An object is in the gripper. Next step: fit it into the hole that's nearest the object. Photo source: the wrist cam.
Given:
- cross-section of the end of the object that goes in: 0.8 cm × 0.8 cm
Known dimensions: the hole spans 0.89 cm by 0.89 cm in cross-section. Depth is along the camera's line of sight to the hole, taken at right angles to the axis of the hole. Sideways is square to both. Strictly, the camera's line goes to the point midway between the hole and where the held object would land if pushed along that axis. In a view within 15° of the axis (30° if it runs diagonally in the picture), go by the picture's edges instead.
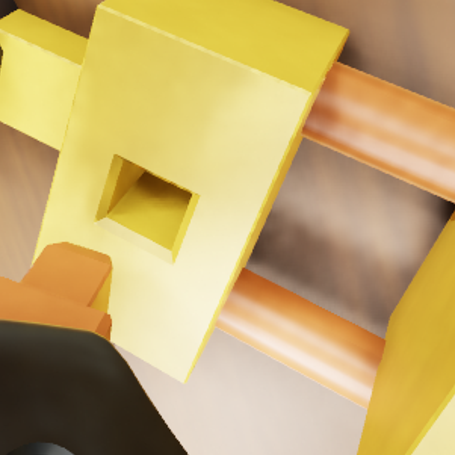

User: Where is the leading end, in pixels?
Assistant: (86, 266)
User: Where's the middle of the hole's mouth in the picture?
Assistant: (144, 210)
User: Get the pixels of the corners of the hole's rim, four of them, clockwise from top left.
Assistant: (117, 159), (194, 197), (170, 259), (98, 222)
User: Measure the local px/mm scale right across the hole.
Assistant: 8.8
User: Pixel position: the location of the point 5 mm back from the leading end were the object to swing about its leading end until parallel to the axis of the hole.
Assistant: (66, 291)
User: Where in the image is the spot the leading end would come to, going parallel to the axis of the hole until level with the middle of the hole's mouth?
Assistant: (108, 239)
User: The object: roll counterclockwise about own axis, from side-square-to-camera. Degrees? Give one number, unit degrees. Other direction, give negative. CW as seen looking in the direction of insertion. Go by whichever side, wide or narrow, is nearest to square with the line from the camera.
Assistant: +20
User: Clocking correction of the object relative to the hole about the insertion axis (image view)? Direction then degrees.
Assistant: CW 9 deg
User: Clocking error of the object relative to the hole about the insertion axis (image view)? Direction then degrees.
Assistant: CCW 9 deg
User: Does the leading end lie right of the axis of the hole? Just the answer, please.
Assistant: no
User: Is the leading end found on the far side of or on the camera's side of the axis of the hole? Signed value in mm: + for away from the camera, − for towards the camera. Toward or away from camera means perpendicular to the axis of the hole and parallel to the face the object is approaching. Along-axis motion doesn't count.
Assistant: +7.1
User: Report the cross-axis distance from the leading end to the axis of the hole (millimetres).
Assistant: 7.1 mm
